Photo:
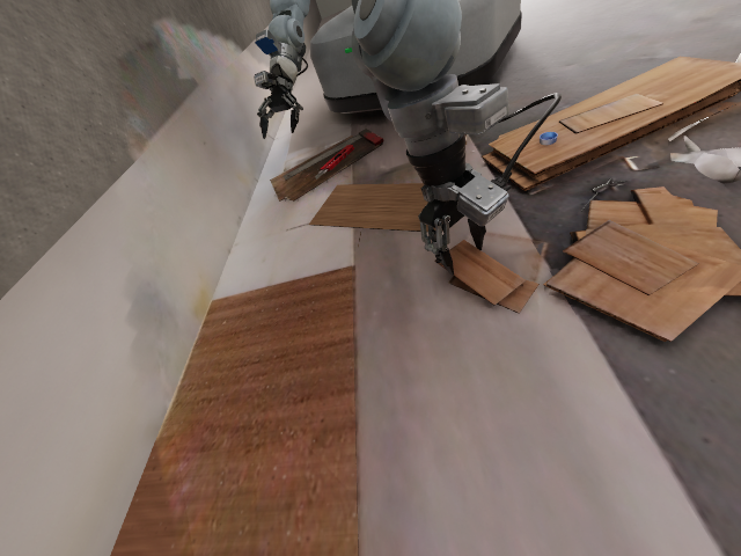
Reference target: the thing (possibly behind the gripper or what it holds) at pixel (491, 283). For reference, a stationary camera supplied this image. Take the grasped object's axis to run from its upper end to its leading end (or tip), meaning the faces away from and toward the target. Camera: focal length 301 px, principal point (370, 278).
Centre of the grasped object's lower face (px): (478, 270)
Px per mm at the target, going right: 0.7
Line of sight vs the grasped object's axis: 34 degrees
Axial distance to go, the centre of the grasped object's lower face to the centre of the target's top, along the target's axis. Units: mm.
Hard to tell from this far: roughly 0 to 25 mm. A closer look would settle it.
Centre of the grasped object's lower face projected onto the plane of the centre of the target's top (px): (478, 278)
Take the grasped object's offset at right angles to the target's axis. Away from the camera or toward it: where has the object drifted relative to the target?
Away from it
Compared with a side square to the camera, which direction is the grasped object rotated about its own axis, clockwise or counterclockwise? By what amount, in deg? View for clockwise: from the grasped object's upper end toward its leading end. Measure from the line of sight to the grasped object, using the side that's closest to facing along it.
Clockwise, 28 degrees
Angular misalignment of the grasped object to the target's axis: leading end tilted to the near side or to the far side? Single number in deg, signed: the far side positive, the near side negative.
7
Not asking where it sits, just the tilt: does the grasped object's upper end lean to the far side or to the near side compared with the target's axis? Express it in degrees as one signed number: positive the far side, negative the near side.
-7
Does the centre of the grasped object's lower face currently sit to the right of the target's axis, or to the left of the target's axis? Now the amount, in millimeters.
Left, 18 mm
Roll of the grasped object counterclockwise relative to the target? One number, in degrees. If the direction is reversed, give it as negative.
-9
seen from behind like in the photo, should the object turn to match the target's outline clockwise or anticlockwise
anticlockwise
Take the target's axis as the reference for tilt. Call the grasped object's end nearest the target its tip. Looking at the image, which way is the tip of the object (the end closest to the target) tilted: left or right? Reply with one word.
left
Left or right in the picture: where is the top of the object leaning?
Right
